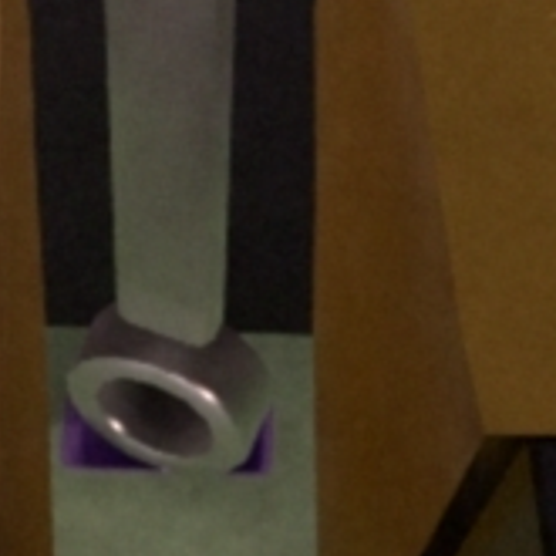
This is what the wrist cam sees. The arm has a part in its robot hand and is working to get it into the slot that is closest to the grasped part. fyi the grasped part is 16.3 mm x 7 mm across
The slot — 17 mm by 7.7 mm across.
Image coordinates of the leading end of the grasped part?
[170, 437]

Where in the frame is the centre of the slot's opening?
[167, 431]

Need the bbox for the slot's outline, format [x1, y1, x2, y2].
[66, 391, 265, 473]

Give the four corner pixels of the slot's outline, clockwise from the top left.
[74, 391], [265, 398], [264, 473], [66, 466]

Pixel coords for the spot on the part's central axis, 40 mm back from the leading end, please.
[170, 144]

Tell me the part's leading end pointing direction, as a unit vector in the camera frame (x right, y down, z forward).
[0.01, 0.60, 0.80]

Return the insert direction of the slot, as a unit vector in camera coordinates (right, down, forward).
[0.02, 0.61, 0.79]

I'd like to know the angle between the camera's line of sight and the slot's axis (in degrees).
32°

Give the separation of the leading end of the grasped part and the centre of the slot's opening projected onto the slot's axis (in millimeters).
1.8 mm

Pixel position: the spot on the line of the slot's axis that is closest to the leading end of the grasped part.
[167, 420]

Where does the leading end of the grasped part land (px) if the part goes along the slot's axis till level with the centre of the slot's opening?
[170, 448]

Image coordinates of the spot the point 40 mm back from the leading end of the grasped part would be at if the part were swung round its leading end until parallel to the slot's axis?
[163, 135]

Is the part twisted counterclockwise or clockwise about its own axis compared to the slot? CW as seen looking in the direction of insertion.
clockwise

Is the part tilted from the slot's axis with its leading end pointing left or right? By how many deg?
left, 1°

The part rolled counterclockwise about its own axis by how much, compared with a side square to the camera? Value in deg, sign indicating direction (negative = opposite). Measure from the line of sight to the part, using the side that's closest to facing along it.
-23

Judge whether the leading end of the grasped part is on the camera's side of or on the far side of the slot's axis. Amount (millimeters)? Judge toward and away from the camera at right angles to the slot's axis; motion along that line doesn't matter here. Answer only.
camera's side, 1.7 mm

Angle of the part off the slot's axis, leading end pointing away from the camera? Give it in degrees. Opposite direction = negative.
1

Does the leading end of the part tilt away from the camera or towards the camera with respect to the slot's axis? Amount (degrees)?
away, 1°
